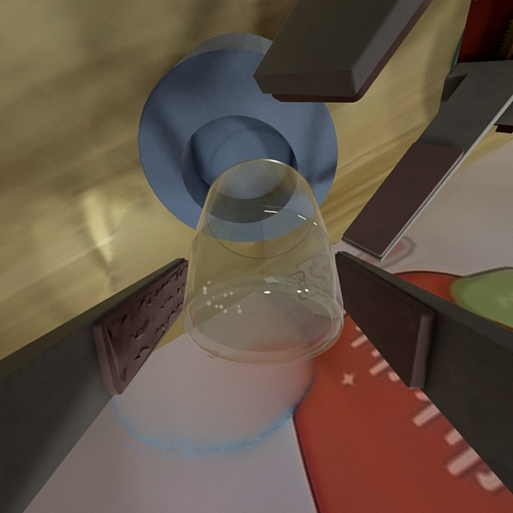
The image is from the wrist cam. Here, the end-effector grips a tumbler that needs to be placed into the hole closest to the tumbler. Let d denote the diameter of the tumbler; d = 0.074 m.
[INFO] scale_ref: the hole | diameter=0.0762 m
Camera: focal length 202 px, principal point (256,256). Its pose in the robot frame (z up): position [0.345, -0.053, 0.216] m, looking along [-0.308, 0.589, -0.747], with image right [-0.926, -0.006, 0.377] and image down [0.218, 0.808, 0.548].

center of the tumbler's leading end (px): (260,217)
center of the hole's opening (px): (240,181)
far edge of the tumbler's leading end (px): (257,258)
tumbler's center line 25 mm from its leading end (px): (260,238)
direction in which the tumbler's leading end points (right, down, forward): [0.00, -0.65, 0.76]
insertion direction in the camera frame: [0.00, -0.80, 0.60]
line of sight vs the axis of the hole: 33°
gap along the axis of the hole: 18.6 mm
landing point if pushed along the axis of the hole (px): (259,199)
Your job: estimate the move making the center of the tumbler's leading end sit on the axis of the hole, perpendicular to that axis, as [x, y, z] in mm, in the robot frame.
[14.1, -14.3, -1.0]
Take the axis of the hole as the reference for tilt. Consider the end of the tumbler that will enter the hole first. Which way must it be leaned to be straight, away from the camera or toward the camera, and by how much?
Toward the camera, 12°
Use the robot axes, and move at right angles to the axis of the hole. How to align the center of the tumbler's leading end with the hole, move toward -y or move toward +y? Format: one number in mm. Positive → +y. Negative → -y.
-14.3
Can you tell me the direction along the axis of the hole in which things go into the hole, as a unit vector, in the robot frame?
[-0.36, -0.29, -0.89]
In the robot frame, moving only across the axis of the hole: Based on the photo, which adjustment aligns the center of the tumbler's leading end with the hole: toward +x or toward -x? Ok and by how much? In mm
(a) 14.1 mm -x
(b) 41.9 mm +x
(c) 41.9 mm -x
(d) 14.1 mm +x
d
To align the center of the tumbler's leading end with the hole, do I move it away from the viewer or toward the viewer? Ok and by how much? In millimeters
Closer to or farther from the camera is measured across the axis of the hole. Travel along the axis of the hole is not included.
14.4 mm toward
